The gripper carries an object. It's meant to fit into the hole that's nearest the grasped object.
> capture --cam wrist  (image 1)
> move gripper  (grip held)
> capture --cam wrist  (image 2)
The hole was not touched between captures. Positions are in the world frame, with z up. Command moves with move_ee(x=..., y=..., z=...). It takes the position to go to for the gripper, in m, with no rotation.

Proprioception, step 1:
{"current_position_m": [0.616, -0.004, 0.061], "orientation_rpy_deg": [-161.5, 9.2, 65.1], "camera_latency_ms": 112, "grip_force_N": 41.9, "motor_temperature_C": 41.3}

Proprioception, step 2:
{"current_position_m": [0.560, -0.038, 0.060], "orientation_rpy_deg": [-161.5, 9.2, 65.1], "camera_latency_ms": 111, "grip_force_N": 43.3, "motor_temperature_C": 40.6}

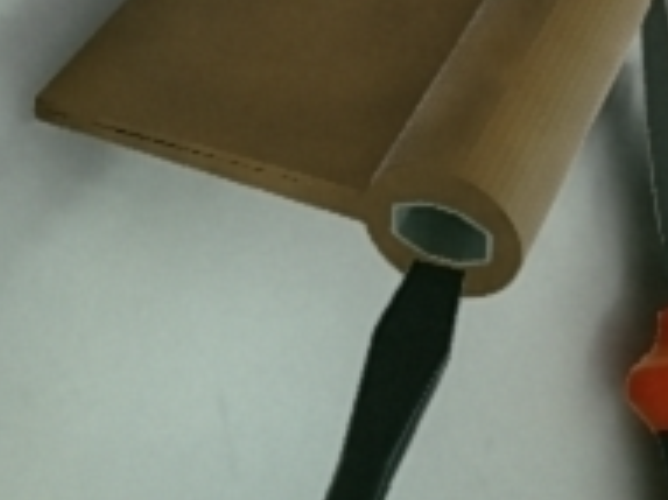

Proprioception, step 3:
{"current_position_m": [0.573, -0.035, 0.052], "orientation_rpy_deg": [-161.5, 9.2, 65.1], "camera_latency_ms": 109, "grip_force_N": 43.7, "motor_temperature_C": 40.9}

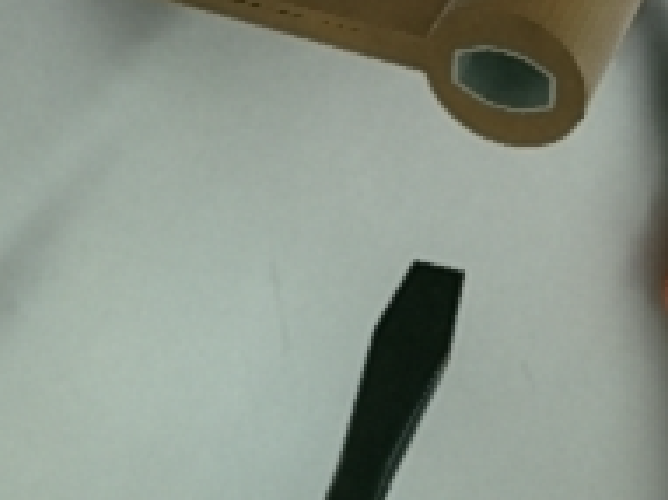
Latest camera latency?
109 ms
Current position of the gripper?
[0.573, -0.035, 0.052]
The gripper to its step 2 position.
move_ee(x=0.560, y=-0.038, z=0.060)
